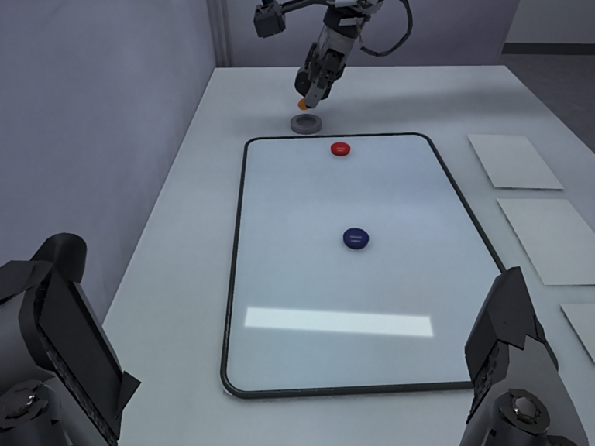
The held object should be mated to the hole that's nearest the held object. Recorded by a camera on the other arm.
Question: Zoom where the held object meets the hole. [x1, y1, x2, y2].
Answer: [270, 70, 370, 170]
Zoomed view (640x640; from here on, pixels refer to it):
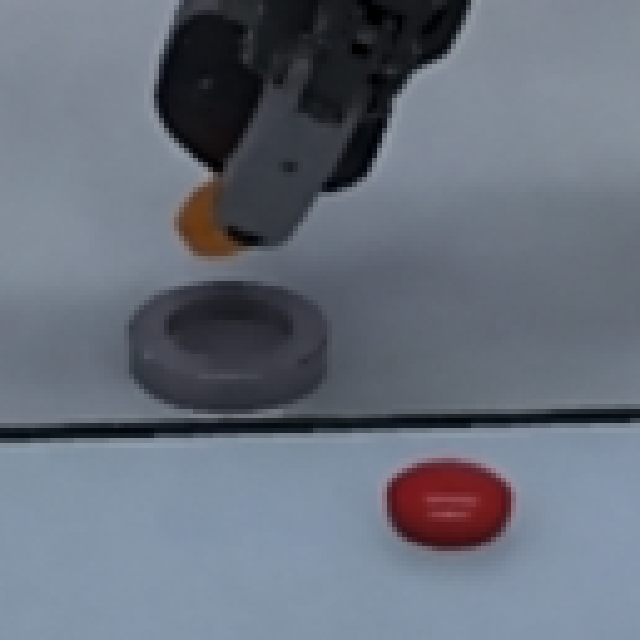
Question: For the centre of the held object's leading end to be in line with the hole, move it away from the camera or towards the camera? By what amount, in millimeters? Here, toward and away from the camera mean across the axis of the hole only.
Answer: Can't tell exactly from this view: somewhere between 7 mm towards and 5 mm away. I'd look again from closer, or from another side.
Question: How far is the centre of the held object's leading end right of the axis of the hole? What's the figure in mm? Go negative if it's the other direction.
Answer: +2
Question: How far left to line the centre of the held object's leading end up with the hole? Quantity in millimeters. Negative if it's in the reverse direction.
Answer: +2
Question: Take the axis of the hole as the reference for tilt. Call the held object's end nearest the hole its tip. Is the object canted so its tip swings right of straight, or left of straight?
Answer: Right
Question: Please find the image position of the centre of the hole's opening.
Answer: x=228, y=326
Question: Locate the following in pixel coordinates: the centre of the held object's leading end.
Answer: x=238, y=225
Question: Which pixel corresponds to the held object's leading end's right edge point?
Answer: x=293, y=207
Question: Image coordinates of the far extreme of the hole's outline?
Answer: x=229, y=296
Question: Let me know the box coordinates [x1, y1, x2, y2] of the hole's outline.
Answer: [164, 296, 292, 357]
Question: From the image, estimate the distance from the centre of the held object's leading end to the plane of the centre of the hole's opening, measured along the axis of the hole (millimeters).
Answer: 28 mm
